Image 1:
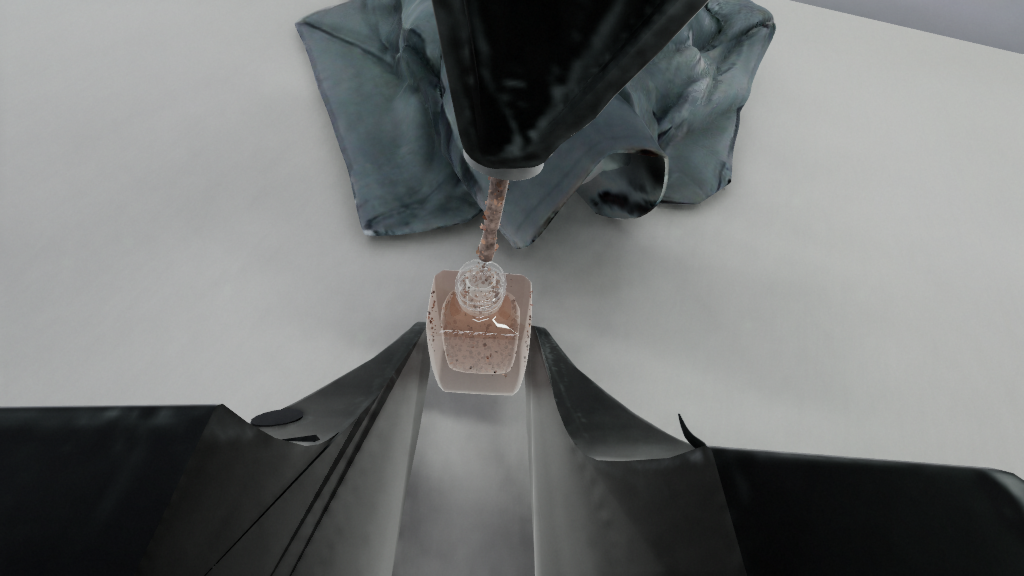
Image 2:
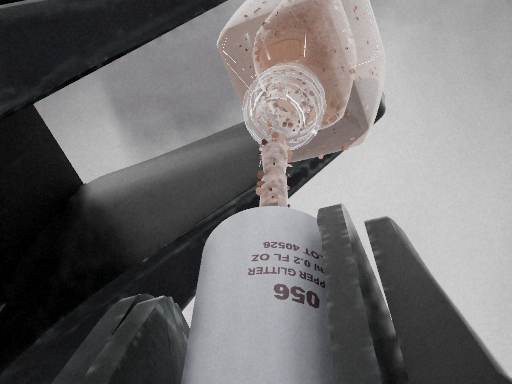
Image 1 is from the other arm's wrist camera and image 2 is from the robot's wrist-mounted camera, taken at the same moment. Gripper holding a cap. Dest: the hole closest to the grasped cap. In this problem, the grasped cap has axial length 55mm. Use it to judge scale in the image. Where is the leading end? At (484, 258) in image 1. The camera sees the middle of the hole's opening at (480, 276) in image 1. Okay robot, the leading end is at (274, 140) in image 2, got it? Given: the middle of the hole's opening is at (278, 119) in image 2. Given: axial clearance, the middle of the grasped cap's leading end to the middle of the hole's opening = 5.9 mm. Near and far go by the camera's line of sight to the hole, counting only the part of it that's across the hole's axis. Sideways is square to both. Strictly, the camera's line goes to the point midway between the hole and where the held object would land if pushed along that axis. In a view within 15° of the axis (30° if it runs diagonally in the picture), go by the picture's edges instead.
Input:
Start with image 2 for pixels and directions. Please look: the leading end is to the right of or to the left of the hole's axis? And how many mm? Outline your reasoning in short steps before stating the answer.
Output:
Leading end at (274, 140), hole at (278, 119)
Gap along the axis ≈ 5.9 mm
Pushed straight in, it lands at (283, 121)
Its miss has a component of 5.3 px to the right
Scale that way ≈ 6.87 px/mm
Offset = 5.3 / 6.87 = 0.8 mm
Answer: 0.8 mm right

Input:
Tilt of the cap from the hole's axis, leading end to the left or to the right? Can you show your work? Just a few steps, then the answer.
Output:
Leading end at (274, 140)
30 mm back along its center line: (271, 293)
If it were straight, that would be at (213, 282)
The difference has a component of 57.1 px to the right
At about 10.24 px/mm, that's 57.1 / 10.24 = 5.6 mm
Its back end leans asin(5.6 / 30) = 11° that way, so its leading end points to the left
Answer: left
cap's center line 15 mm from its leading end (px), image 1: (493, 202)
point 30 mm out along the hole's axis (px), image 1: (483, 175)
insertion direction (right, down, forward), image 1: [-0.07, 0.57, 0.82]
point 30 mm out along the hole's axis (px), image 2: (222, 243)
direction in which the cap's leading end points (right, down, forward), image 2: [0.04, -0.56, 0.83]
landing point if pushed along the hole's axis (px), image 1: (483, 274)
